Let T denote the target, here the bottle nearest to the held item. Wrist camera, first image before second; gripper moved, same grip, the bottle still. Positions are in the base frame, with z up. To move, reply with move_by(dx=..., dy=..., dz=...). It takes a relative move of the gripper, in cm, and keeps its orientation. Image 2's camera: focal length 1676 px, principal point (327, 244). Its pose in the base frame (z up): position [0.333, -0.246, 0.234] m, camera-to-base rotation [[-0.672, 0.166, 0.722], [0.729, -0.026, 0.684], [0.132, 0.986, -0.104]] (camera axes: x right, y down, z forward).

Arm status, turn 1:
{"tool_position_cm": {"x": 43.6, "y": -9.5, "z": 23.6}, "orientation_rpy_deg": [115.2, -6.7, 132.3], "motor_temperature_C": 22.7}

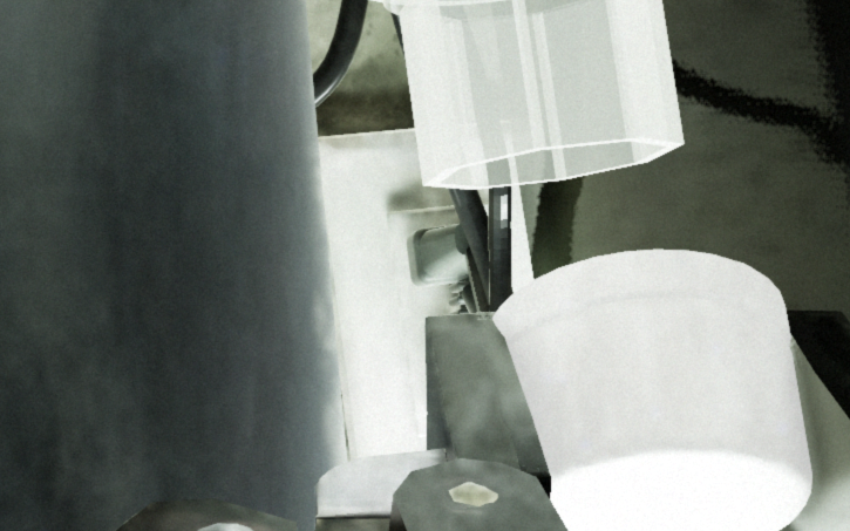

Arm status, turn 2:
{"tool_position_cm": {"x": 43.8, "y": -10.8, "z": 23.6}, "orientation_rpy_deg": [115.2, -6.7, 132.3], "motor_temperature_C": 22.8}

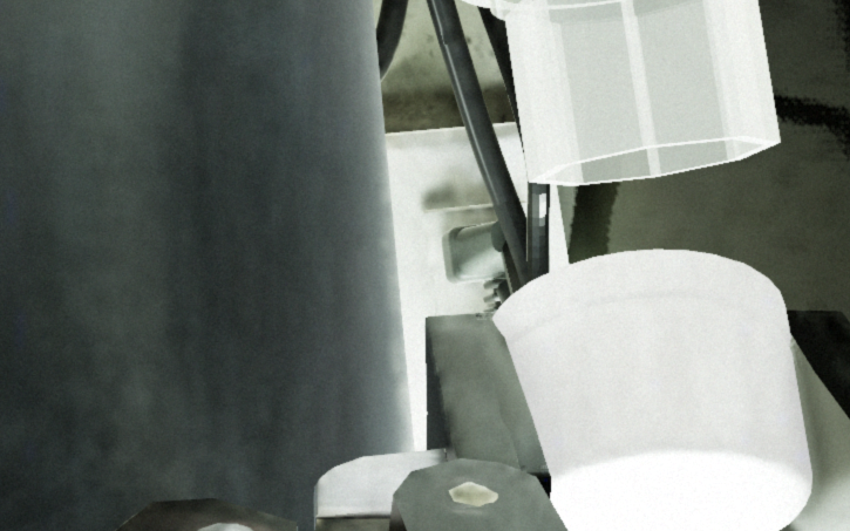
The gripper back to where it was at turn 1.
move_by(dx=-0.2, dy=1.3, dz=0.0)
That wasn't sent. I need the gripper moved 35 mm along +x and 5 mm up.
move_by(dx=3.5, dy=0.0, dz=0.5)
